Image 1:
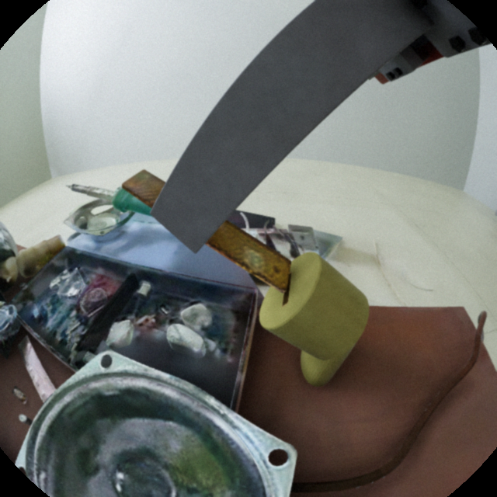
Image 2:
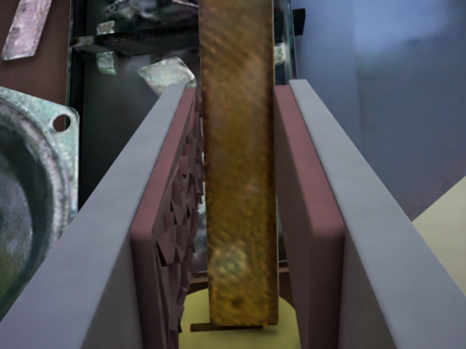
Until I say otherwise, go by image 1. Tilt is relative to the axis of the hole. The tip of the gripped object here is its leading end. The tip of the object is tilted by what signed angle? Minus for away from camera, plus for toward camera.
+5°
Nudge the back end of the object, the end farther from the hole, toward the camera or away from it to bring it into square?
Toward the camera
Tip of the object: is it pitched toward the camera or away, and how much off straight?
Toward, 5°
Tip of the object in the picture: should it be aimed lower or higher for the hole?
lower
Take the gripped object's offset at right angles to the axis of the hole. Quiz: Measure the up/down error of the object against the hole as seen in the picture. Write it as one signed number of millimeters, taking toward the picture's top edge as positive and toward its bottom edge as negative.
+4 mm
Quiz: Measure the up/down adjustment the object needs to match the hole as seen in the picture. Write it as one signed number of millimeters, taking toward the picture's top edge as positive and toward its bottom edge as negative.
-4 mm
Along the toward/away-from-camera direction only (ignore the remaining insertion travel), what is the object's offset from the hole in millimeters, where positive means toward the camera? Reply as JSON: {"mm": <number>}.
{"mm": -2}
